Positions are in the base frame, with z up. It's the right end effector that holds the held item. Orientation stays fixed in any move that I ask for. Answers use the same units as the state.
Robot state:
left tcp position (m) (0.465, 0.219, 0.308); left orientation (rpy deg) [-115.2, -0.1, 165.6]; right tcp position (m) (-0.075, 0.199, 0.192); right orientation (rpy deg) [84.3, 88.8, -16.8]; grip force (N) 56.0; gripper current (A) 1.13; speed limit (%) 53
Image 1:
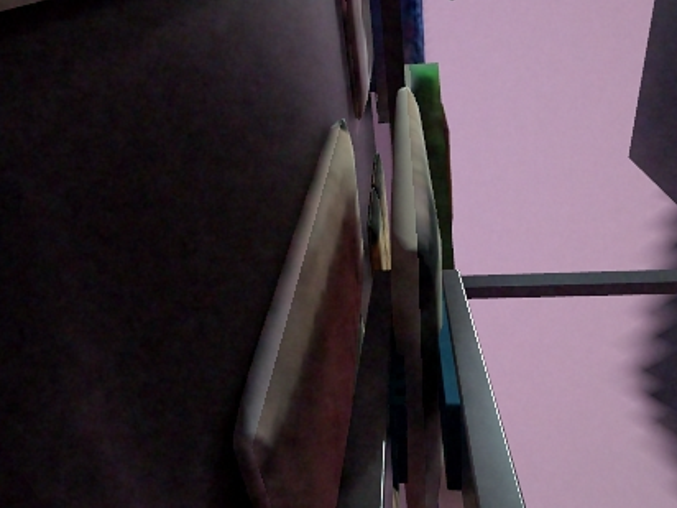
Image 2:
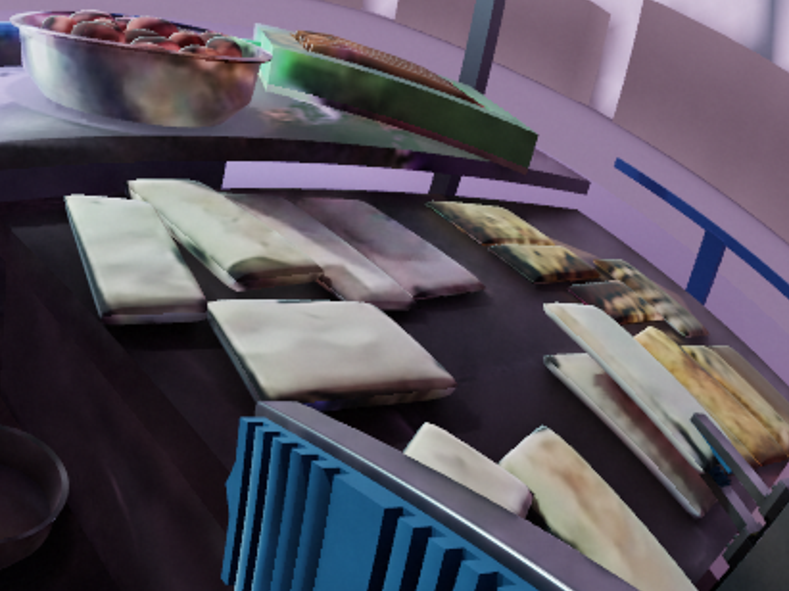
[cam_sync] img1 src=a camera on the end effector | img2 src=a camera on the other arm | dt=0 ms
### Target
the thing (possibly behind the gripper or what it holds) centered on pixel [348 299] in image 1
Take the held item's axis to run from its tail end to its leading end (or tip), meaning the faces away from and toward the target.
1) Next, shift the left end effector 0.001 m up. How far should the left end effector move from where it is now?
(0.000, 0.000, 0.001)
